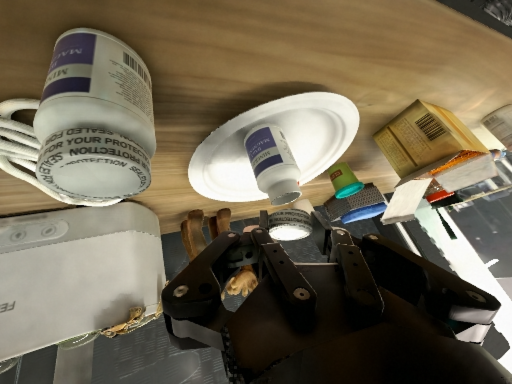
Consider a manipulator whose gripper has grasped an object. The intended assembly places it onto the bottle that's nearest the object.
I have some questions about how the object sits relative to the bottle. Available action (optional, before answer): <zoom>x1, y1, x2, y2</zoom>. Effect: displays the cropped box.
<zoom>230, 160, 330, 260</zoom>
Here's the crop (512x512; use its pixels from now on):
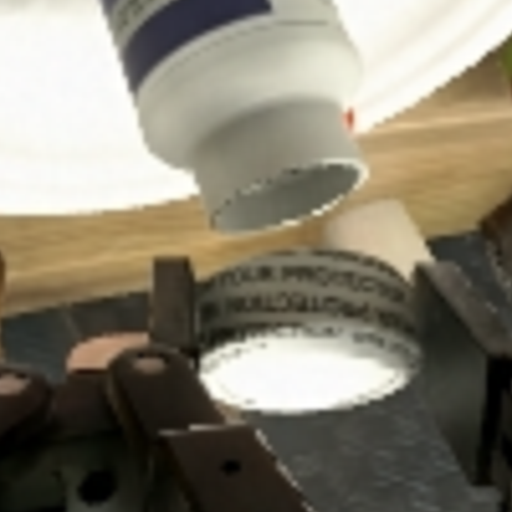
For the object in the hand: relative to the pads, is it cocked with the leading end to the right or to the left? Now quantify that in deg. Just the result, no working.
Left, 1°
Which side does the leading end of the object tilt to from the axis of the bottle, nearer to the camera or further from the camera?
Further
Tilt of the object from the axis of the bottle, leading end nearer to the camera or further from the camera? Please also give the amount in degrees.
Further, 14°
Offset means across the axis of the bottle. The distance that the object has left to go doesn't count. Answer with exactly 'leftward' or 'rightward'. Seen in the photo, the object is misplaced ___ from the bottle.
leftward
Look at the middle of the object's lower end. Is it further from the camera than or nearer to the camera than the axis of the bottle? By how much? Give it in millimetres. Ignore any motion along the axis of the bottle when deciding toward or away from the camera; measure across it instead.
Can't tell exactly from this view: somewhere between 6.0 mm nearer and 8.0 mm further. I'd look again from closer, or from another side.
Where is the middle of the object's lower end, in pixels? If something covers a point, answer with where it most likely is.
[297, 295]
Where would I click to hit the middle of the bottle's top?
[288, 200]
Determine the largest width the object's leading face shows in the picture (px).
217 px
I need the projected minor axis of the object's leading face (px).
95 px
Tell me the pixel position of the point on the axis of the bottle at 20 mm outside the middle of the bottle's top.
[325, 297]
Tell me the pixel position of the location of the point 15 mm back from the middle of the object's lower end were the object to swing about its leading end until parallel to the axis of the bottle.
[326, 374]
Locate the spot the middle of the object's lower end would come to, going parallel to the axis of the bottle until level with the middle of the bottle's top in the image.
[263, 203]
